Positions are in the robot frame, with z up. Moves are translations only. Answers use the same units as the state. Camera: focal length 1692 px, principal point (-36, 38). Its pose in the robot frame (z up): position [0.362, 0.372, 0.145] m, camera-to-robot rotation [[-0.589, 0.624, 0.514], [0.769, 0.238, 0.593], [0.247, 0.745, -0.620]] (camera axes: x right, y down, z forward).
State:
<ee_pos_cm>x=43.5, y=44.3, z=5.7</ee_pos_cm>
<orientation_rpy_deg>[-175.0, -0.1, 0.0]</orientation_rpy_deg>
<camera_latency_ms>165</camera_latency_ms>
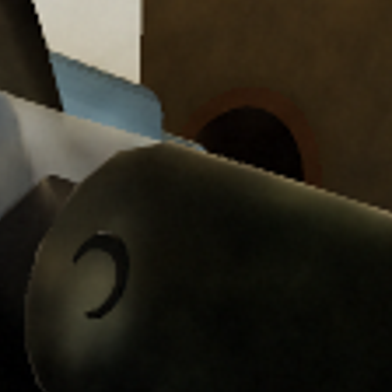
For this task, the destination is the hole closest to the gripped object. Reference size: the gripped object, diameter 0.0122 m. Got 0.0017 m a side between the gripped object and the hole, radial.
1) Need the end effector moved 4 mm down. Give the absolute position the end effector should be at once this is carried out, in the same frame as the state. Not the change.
x=43.5, y=44.3, z=5.3
